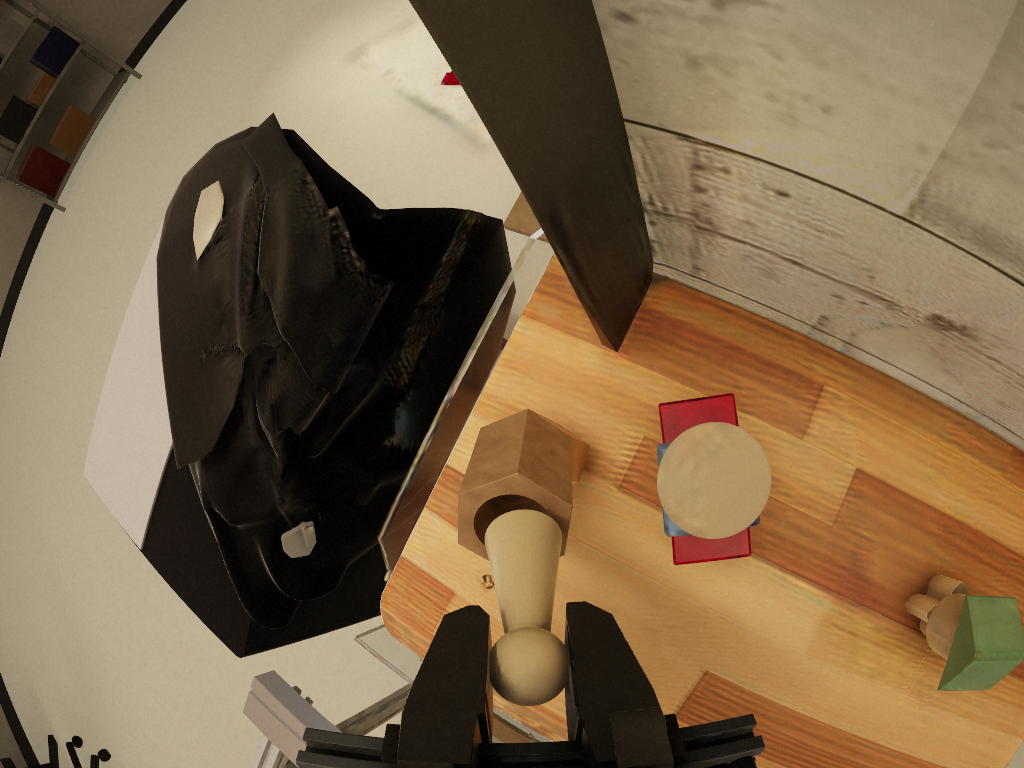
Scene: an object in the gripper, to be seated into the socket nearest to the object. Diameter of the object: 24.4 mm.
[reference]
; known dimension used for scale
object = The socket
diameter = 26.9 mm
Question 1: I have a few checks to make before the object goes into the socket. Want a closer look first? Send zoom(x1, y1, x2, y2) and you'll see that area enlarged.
zoom(290, 388, 670, 768)
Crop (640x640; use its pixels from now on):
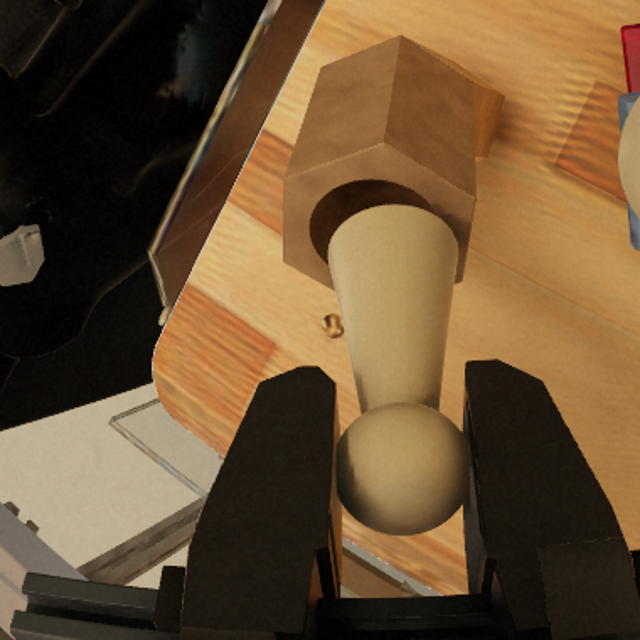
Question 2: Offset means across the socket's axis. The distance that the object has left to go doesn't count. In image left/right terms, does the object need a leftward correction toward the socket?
Yes
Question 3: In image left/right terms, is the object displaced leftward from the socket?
No
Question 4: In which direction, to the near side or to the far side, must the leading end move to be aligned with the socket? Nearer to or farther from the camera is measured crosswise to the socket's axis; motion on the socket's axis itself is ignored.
Far side
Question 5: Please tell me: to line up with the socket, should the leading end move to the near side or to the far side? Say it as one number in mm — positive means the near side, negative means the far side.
-4.0
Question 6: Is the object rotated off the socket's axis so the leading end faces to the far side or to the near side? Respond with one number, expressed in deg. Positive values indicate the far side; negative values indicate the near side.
-1
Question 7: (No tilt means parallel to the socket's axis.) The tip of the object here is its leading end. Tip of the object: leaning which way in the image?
Left
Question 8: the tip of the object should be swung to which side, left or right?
right
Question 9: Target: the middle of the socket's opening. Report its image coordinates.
(375, 234)
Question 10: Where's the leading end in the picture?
(393, 253)
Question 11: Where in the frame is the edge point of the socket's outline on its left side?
(309, 224)
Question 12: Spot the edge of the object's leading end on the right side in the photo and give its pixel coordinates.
(457, 257)
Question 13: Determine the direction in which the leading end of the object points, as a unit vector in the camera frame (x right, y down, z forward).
[-0.01, -0.39, 0.92]
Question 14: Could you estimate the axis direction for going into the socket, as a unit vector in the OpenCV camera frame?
[0.09, -0.37, 0.93]
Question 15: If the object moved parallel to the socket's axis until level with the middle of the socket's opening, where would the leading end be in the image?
(397, 221)
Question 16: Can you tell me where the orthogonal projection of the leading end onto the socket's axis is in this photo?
(370, 266)
